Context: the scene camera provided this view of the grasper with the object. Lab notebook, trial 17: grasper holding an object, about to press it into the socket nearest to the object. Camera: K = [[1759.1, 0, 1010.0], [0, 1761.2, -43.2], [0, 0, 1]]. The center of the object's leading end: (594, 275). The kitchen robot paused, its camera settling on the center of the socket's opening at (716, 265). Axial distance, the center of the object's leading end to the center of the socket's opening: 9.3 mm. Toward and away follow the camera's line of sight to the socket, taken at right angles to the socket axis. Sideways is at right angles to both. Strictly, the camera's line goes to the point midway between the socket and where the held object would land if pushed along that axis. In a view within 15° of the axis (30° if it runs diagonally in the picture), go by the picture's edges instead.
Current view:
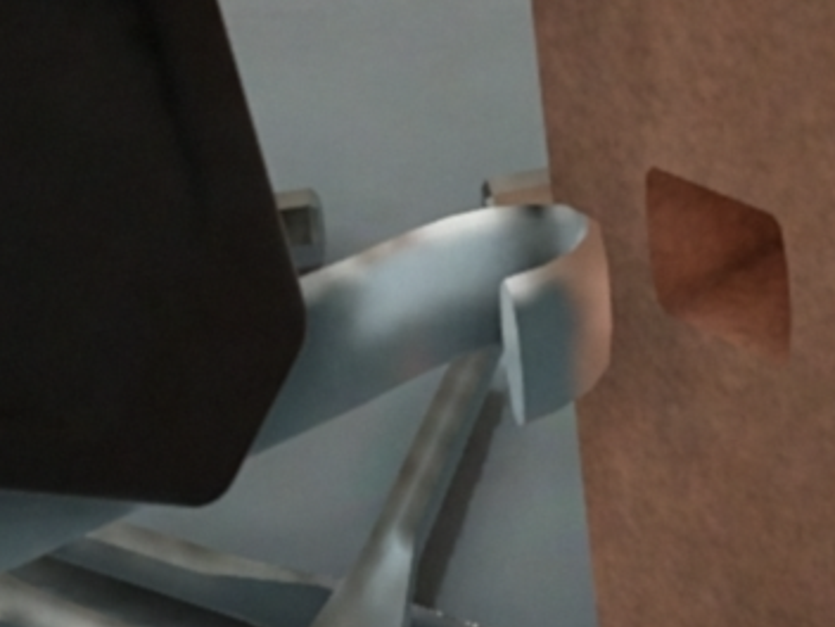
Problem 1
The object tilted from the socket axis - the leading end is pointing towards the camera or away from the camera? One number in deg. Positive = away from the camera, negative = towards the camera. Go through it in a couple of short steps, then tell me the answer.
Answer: If it were straight, the object would be seen about 58° from end-on
It's seen about 60° from end-on
Its rear end leans 60 - 58 = 2° away from the camera, so its leading end points towards the camera
Answer: -2
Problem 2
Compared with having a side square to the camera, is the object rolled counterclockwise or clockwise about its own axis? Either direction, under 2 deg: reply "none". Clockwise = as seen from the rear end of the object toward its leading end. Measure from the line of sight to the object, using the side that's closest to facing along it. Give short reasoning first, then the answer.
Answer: Across its leading end, its midline runs from (588, 205) to (600, 342)
Square to the camera, that would run from (564, 204) to (623, 346)
So it's rolled about 32° clockwise
Answer: clockwise
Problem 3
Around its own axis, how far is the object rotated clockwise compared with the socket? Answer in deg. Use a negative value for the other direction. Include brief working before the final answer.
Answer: Across its leading end, its midline runs from (588, 205) to (600, 342)
Matched to the socket, that would run from (589, 206) to (599, 342)
So it's rolled about 1° counterclockwise
Answer: -1
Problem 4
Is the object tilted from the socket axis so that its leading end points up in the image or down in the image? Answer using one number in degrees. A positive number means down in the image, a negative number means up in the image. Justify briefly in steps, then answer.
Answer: Leading end at (594, 275)
30 mm back along its center line: (160, 466)
If it were straight, that would be at (180, 494)
The difference has a component of 34.2 px up in the image
At about 17.63 px/mm, that's 34.2 / 17.63 = 1.9 mm
Its rear end leans asin(1.9 / 30) = 4° that way, so its leading end points down in the image
Answer: 4
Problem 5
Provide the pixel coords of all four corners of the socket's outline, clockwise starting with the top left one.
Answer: (641, 161), (785, 218), (794, 373), (654, 307)
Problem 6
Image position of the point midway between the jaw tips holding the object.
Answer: (230, 379)
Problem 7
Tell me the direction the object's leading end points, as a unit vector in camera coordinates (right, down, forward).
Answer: [0.66, -0.23, 0.72]
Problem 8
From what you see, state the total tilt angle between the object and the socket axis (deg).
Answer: 4
